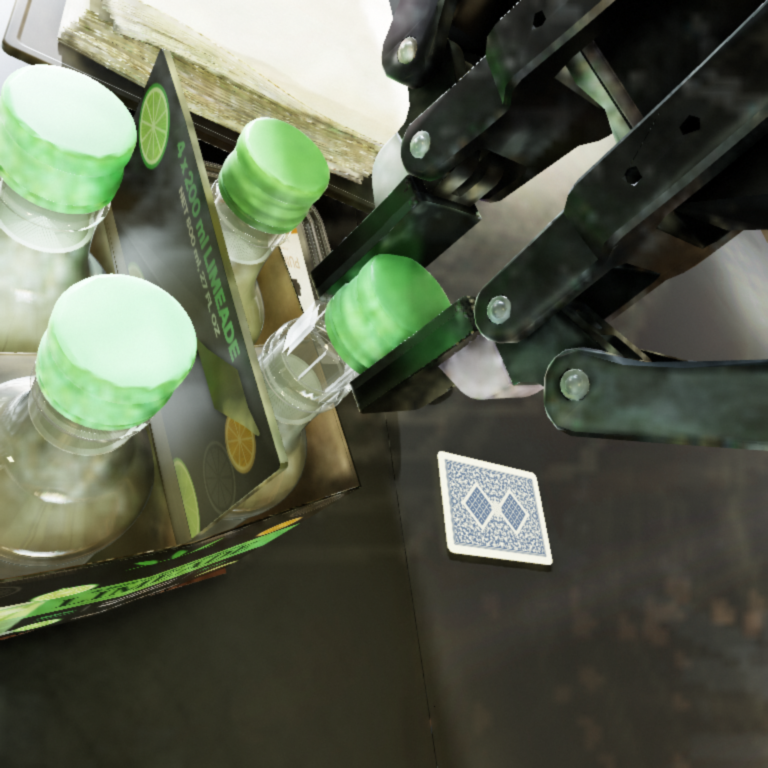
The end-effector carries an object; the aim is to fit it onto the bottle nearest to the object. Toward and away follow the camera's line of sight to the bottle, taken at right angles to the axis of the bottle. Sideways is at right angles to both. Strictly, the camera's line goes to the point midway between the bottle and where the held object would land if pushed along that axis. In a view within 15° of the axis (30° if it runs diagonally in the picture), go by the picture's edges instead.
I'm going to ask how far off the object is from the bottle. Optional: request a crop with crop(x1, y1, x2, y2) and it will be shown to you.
crop(300, 270, 460, 430)
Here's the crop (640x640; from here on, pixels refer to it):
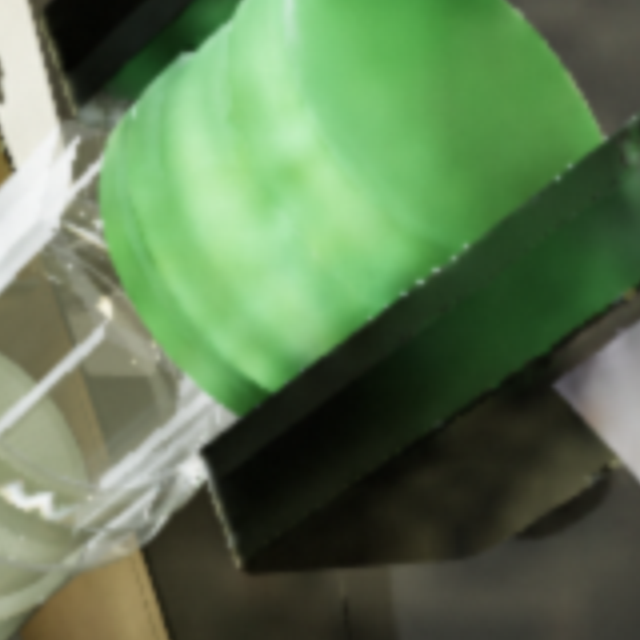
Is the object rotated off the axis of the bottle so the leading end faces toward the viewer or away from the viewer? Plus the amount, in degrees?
Toward, 5°
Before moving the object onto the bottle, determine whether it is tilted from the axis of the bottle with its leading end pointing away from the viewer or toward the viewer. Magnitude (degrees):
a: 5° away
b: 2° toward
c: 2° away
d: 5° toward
d
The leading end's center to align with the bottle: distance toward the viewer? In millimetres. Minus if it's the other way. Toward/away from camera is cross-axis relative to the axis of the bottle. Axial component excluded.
1.0
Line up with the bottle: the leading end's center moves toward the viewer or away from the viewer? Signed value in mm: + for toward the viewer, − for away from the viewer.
1.0
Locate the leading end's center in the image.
(270, 269)
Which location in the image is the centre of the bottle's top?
(184, 242)
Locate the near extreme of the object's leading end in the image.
(171, 365)
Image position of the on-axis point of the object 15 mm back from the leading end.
(433, 131)
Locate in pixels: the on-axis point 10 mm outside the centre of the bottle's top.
(276, 155)
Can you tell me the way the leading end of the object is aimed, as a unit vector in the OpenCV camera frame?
[-0.62, 0.46, 0.63]
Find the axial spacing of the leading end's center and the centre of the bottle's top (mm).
2.8 mm
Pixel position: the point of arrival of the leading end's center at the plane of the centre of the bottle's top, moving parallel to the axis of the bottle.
(245, 292)
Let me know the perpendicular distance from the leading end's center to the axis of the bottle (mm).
4.8 mm
